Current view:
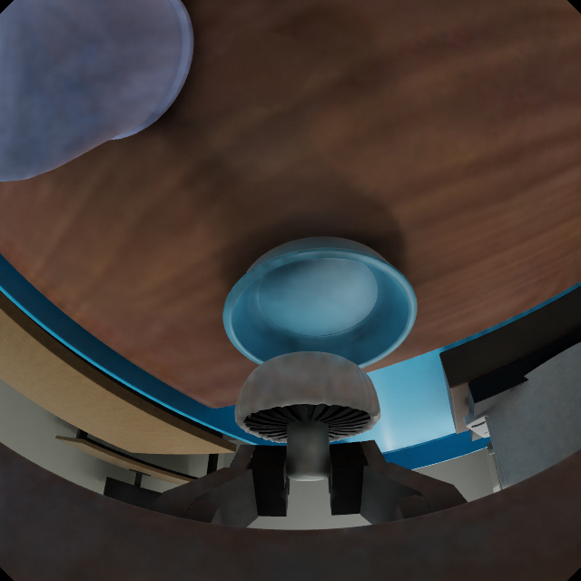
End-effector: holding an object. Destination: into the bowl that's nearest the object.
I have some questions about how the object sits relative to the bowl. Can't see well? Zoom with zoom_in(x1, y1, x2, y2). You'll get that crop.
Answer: zoom_in(100, 150, 450, 500)
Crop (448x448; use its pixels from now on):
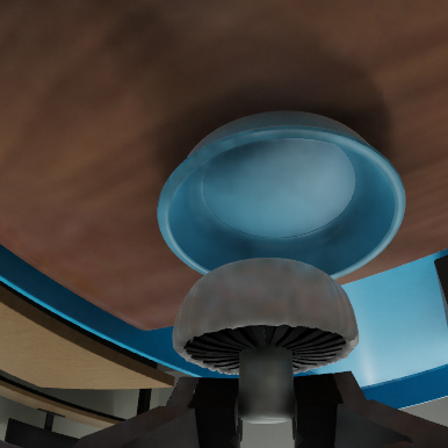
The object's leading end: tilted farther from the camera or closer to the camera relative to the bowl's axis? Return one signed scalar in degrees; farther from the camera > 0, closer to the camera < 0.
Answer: 0
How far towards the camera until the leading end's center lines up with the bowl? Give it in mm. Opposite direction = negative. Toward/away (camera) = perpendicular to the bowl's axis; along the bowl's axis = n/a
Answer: 4
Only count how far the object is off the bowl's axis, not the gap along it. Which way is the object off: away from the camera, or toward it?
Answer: away
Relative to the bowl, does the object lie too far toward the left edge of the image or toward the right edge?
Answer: It lies too far toward the left edge.
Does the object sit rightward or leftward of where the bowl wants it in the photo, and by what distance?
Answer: Leftward, 6 mm
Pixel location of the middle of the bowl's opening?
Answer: (283, 231)
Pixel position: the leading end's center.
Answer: (264, 289)
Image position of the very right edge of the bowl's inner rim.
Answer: (393, 223)
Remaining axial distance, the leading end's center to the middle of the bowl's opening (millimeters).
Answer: 17 mm
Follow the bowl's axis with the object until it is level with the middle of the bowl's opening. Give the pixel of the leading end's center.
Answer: (263, 239)
